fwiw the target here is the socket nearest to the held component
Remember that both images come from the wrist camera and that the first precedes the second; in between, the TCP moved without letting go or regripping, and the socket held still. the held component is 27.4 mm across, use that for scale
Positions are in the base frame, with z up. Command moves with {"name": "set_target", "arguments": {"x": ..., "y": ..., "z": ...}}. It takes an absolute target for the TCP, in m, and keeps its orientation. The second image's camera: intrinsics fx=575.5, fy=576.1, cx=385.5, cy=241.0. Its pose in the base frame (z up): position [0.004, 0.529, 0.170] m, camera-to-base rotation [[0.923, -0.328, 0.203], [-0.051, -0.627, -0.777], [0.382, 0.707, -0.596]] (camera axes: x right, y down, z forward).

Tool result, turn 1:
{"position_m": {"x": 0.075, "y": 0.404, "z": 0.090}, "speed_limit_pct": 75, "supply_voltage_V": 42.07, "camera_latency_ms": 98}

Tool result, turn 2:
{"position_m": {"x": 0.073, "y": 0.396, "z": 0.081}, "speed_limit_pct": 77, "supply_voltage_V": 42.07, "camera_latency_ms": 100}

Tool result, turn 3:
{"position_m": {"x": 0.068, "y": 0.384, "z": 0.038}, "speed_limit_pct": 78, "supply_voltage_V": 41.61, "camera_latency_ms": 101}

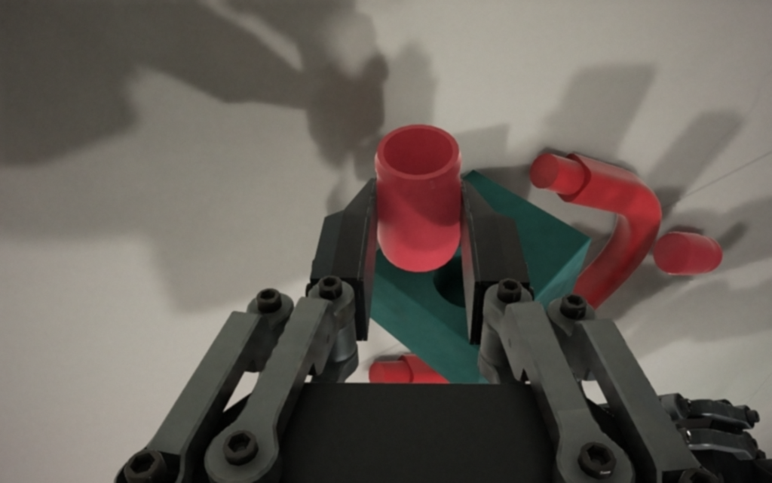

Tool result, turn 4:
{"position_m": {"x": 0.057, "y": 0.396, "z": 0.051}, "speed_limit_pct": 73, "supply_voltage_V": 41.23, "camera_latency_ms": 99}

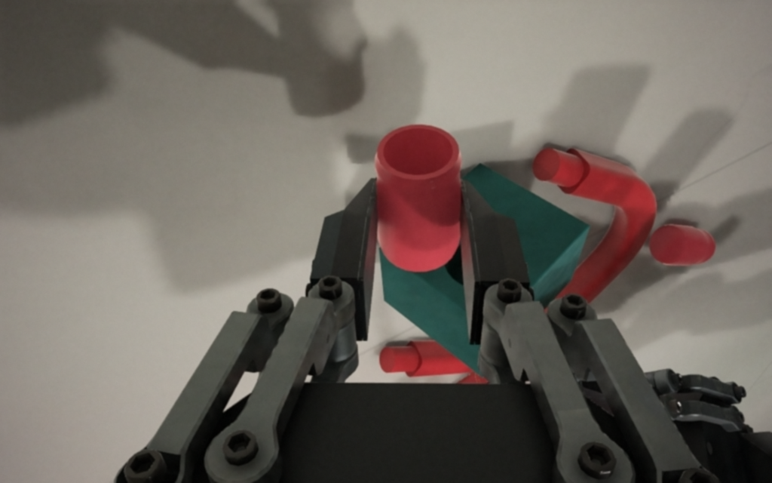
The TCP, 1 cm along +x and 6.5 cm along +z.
{"name": "set_target", "arguments": {"x": 0.067, "y": 0.396, "z": 0.116}}
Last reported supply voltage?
41.23 V
